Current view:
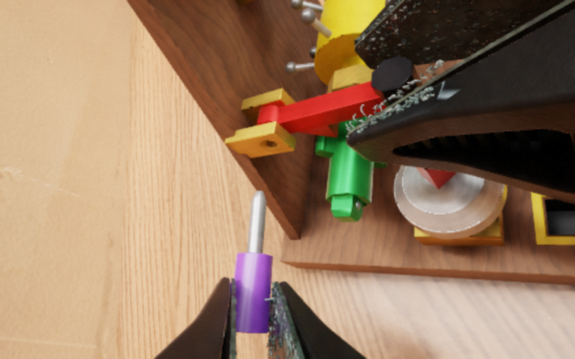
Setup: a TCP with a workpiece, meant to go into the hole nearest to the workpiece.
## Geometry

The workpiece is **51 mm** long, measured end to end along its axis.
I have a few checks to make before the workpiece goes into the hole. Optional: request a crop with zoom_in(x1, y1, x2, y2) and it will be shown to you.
zoom_in(160, 100, 330, 270)
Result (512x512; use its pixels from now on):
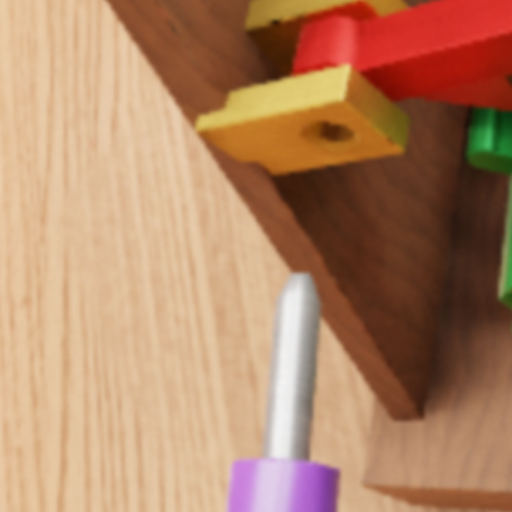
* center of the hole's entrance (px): (330,136)
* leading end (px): (300,275)
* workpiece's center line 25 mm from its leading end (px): (284,467)
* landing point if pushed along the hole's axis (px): (330,117)
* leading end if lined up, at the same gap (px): (301,289)
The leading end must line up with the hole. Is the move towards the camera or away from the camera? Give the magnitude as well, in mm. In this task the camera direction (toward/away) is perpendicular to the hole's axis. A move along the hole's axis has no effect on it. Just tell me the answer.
away, 5.7 mm
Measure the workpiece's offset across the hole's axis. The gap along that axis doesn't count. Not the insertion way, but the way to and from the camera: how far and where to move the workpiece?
5.7 mm farther from the camera
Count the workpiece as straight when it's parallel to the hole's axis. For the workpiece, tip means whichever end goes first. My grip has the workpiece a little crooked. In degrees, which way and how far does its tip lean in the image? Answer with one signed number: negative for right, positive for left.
6°
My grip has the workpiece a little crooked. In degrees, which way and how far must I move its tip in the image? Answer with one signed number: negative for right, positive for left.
-6°
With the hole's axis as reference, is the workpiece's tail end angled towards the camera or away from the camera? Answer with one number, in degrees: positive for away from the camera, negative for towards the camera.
0
